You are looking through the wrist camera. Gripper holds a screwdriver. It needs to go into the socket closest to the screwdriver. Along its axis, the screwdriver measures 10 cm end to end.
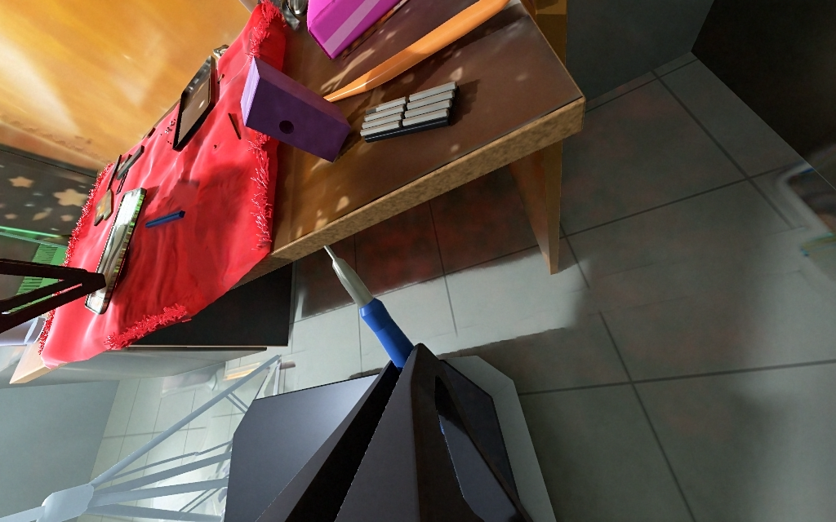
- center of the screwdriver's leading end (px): (325, 245)
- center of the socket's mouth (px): (286, 127)
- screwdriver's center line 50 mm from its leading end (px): (400, 348)
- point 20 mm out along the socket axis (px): (292, 145)
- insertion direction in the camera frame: [-0.43, -0.75, 0.50]
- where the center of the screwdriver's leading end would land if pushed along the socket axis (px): (285, 126)
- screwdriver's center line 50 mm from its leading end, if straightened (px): (368, 376)
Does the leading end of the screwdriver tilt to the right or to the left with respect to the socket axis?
left
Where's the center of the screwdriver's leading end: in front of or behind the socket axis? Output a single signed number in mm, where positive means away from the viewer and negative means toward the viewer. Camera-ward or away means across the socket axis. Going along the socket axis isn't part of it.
-0.4
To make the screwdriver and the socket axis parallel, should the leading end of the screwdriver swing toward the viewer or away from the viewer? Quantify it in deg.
away, 34.3°
